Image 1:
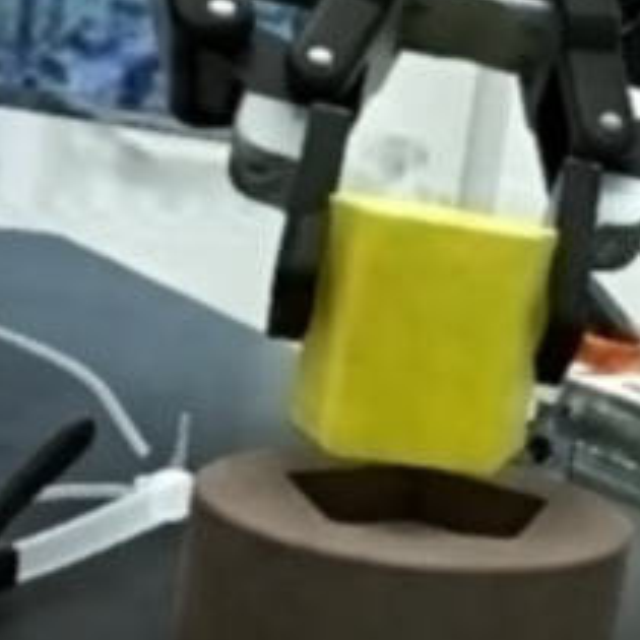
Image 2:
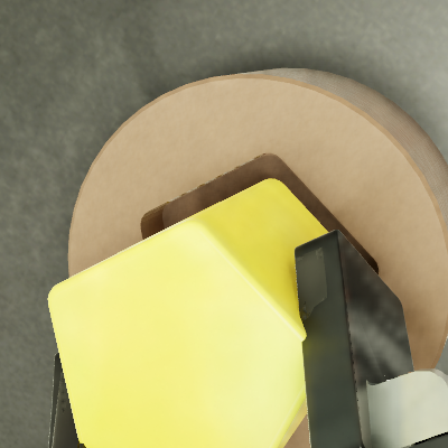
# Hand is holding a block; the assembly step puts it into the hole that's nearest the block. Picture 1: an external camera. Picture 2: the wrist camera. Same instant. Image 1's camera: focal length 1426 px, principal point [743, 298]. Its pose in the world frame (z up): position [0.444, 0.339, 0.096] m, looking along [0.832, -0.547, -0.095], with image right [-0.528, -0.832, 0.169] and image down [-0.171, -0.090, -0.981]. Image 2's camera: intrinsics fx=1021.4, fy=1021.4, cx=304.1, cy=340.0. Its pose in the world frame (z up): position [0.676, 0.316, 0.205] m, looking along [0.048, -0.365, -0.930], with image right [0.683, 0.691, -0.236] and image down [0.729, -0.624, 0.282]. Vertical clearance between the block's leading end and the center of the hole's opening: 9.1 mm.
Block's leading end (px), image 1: [409, 441]
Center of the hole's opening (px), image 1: [421, 498]
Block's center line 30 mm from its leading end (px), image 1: [438, 269]
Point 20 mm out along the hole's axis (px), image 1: [438, 384]
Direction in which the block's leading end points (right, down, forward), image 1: [-0.18, 0.98, 0.09]
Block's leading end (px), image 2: [258, 297]
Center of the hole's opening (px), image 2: [251, 281]
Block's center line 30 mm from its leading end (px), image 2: [199, 348]
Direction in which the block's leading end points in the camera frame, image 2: [0.25, -0.29, 0.92]
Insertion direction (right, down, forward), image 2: [0.24, -0.28, 0.93]
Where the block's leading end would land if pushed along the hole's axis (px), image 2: [272, 285]
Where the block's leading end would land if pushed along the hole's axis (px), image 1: [401, 492]

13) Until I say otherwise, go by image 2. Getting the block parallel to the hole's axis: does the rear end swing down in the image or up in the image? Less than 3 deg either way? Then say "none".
none

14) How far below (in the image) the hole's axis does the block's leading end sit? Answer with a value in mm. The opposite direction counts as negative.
0.4

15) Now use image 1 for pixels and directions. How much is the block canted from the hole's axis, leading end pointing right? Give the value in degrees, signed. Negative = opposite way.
-1

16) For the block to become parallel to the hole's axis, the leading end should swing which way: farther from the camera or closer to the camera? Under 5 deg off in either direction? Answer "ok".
ok
